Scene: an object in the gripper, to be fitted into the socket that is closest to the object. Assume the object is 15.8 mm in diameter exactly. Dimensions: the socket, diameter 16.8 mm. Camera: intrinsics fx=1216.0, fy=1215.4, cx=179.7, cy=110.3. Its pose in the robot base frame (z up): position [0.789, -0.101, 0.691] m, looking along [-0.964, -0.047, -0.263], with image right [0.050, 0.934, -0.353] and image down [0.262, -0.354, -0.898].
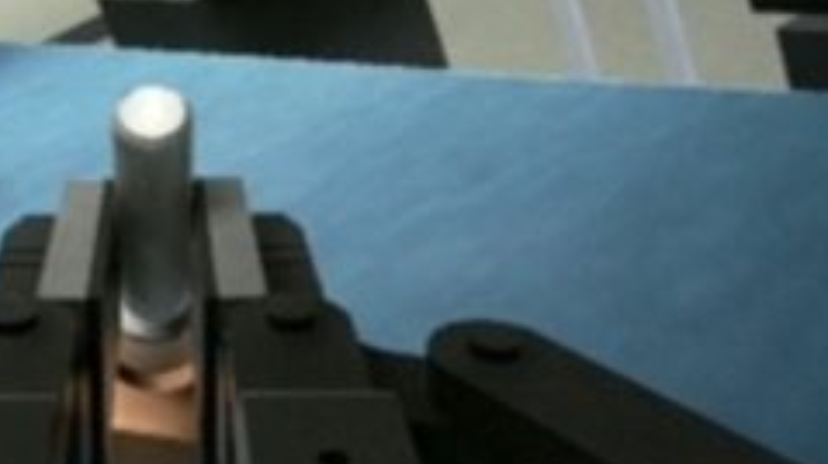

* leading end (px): (156, 329)
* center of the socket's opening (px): (157, 347)
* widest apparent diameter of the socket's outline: 112 px
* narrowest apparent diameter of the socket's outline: 84 px
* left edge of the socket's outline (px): (101, 348)
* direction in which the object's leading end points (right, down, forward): [0.00, 0.65, 0.76]
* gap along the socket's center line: 6 mm
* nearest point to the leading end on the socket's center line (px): (156, 320)
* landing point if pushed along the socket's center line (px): (156, 357)

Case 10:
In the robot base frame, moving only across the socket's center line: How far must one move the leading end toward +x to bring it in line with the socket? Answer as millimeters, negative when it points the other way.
-2

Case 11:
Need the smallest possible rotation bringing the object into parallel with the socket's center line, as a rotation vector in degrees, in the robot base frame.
[-1, -11, 4]

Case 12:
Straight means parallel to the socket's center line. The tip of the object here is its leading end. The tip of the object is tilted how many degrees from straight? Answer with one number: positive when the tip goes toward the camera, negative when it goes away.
-12°

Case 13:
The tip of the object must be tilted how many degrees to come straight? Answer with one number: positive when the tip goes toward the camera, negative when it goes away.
+12°

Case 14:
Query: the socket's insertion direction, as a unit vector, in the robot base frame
[-0.38, -0.32, -0.87]
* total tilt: 12°
